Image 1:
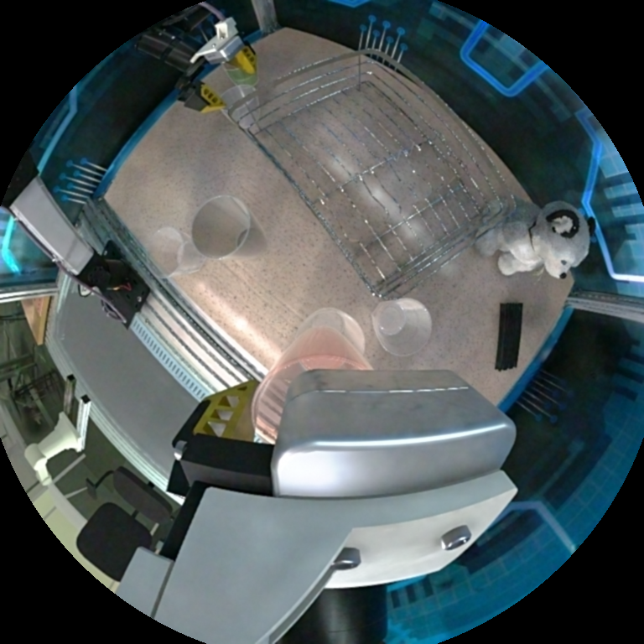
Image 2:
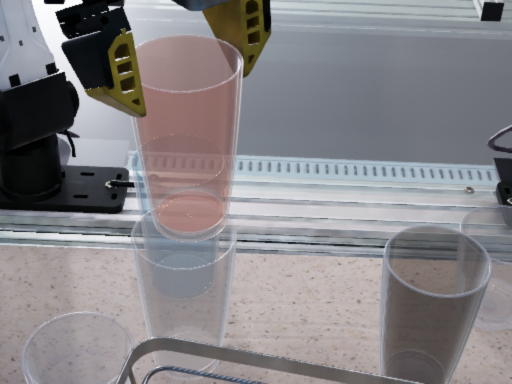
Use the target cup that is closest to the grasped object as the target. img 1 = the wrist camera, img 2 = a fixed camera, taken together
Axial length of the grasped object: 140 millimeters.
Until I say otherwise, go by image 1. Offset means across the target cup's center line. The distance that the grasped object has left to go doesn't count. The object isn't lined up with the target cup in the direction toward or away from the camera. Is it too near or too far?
Too far
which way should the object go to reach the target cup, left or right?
right
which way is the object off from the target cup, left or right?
left
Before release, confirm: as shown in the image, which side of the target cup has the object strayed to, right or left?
Left
